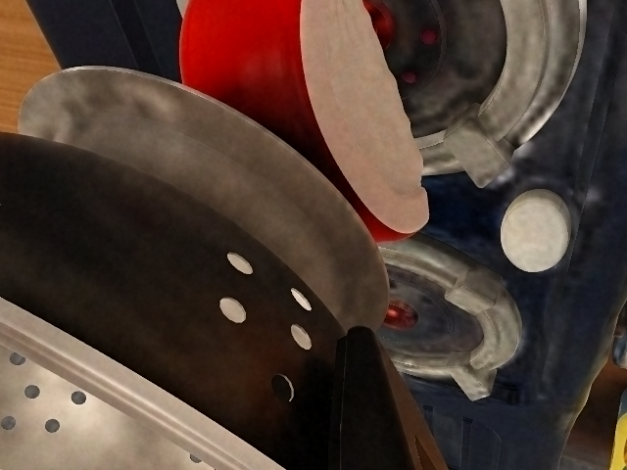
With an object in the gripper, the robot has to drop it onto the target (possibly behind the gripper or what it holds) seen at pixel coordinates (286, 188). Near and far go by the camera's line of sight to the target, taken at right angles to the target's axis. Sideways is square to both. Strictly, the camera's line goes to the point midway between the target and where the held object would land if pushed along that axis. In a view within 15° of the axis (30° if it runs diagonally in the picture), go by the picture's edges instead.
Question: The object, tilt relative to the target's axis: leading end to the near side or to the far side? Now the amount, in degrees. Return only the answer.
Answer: near side, 1 degree
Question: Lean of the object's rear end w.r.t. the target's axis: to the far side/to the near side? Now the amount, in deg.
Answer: far side, 1 degree
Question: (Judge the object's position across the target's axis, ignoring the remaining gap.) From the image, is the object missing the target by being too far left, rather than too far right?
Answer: Yes
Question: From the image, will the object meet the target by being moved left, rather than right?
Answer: No
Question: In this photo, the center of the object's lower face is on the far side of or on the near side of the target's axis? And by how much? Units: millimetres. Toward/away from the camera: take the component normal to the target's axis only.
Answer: near side, 3 mm
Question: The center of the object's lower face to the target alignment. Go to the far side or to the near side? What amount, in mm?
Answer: far side, 3 mm
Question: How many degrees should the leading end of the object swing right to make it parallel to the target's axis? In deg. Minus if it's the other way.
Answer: -1
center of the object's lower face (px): (200, 230)
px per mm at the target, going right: 6.0
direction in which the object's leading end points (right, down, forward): [0.39, -0.75, 0.53]
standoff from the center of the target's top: 17 mm
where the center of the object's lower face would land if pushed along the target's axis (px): (248, 154)
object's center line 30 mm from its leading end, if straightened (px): (90, 408)
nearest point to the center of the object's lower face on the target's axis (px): (243, 266)
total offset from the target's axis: 9 mm
